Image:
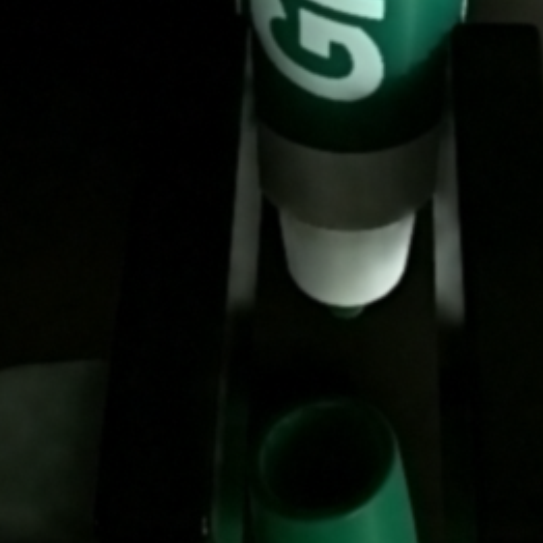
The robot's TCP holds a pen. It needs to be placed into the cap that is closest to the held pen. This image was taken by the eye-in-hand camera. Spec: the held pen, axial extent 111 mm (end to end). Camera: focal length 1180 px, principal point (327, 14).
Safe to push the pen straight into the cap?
No. Swing the pen's tail end 8° to the left and 8° away from the viewer, pivoting on its leading end. Shift the pen 5.9 mm to the left. Then slide it straight in.

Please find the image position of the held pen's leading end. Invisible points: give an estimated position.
(345, 306)

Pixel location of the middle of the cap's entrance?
(321, 454)

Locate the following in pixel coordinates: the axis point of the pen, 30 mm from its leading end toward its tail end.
(349, 80)

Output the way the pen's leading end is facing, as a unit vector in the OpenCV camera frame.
[0.00, 0.77, 0.64]

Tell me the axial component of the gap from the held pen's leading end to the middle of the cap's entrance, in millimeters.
20.3 mm

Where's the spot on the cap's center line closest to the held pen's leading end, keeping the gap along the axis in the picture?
(287, 324)

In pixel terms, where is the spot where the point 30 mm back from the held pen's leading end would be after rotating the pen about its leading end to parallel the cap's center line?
(291, 60)

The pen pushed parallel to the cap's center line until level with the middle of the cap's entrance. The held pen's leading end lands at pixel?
(373, 436)

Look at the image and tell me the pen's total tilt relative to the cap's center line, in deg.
11°
